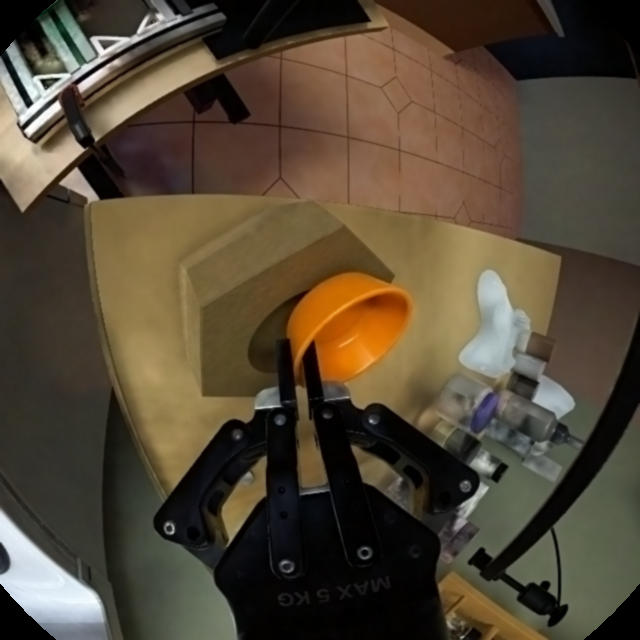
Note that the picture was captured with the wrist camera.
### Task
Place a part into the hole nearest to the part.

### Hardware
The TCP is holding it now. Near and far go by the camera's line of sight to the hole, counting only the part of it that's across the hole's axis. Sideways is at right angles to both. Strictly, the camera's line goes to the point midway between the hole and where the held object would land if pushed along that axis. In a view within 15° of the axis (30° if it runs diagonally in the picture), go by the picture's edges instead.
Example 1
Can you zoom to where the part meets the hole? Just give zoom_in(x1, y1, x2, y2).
zoom_in(190, 180, 450, 440)
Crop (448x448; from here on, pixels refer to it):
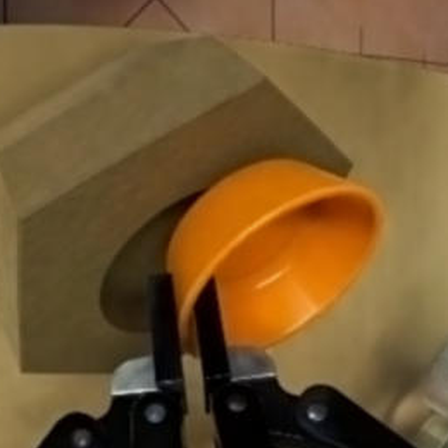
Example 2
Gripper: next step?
Swing the part's back end 3° further from the camera, pivoting on its leading end. Move the part 22 mm to the left and 4 mm further from the camera. Then guide it straight in.
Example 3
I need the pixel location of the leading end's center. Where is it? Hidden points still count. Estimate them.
(244, 228)
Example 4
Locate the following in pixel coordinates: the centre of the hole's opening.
(195, 265)
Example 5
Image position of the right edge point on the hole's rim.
(276, 202)
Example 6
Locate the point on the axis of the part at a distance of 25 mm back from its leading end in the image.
(285, 280)
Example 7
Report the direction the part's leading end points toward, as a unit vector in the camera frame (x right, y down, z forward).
[-0.49, -0.67, 0.56]
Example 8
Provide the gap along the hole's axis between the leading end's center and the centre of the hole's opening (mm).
3 mm
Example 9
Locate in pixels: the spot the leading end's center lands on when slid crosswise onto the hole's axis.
(199, 272)
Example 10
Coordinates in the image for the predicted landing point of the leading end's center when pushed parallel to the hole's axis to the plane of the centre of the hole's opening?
(239, 222)
